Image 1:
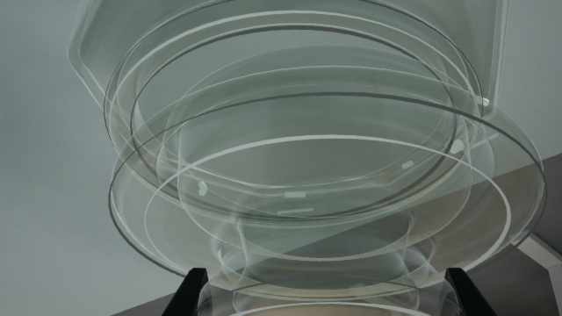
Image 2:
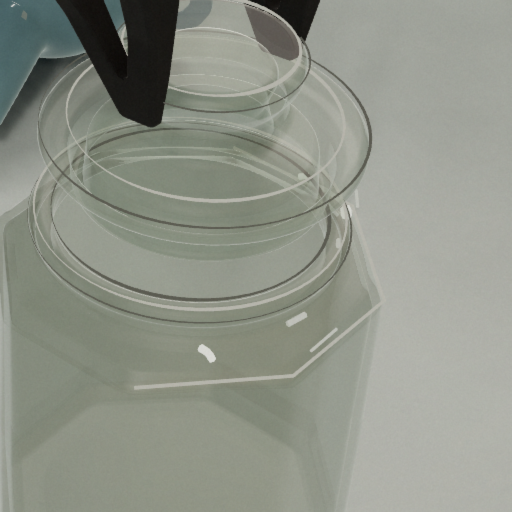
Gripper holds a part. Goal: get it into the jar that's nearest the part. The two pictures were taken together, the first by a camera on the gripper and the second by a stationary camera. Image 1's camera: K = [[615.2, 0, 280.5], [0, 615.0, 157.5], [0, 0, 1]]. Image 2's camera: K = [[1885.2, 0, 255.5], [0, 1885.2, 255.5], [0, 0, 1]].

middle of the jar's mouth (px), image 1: (291, 143)
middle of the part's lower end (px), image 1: (321, 148)
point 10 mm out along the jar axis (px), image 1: (291, 176)
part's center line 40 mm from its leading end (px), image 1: (325, 305)
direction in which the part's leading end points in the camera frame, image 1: [0.01, -0.84, 0.54]
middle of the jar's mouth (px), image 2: (189, 208)
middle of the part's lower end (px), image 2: (200, 180)
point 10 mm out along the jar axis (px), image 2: (191, 181)
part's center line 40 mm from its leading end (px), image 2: (210, 69)
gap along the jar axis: 4.6 mm
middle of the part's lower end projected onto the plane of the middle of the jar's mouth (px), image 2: (199, 193)
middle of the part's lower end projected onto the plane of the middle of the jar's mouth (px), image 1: (320, 133)

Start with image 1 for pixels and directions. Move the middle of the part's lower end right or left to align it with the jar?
left

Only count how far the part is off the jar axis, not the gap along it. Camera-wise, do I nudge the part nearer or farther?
farther

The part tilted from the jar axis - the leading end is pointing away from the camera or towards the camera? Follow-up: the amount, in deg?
towards, 0.9°

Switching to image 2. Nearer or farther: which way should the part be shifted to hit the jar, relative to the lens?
Nearer
